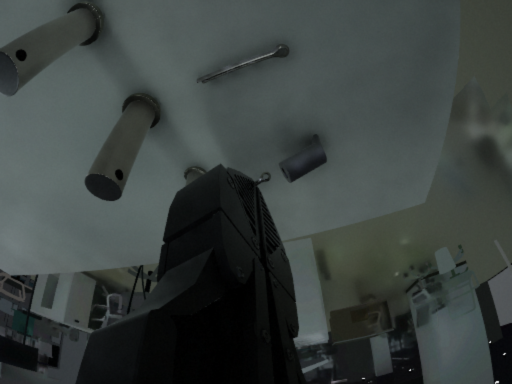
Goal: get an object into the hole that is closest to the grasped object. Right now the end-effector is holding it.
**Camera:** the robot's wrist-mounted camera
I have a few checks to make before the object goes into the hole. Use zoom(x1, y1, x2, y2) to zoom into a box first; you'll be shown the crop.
zoom(230, 120, 330, 220)
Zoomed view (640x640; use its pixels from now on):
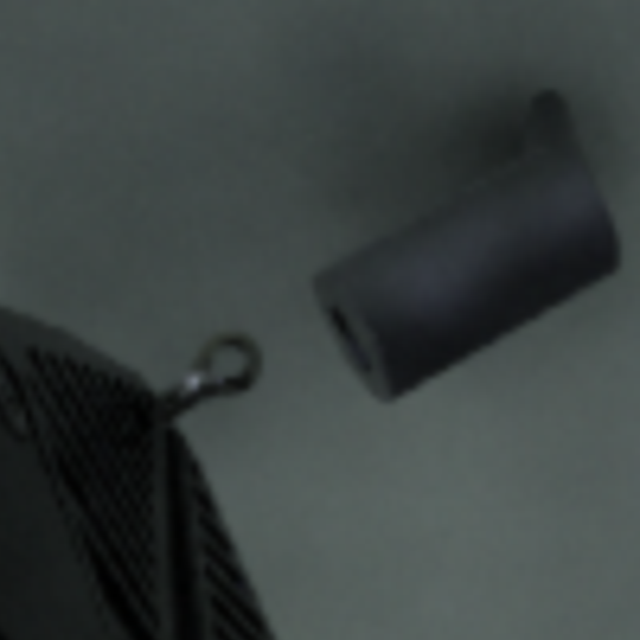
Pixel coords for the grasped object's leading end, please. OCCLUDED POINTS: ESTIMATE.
x=257, y=343
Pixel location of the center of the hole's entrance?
x=350, y=338
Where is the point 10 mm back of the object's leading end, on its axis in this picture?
x=174, y=400
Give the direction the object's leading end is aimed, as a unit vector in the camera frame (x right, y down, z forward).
[0.82, -0.57, 0.04]
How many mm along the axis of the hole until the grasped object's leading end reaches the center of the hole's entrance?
8.6 mm
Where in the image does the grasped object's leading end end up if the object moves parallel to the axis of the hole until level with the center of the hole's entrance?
x=330, y=302
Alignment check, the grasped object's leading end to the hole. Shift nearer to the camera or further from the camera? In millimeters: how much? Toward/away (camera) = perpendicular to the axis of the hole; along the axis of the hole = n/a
Unclear from this view: probably between 5.0 mm nearer and 9.0 mm further. I'd look again from closer, or from another side.
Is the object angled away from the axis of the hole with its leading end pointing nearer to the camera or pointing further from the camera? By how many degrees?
Nearer, 2 degrees
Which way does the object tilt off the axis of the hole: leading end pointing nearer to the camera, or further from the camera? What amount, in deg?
Nearer, 2 degrees
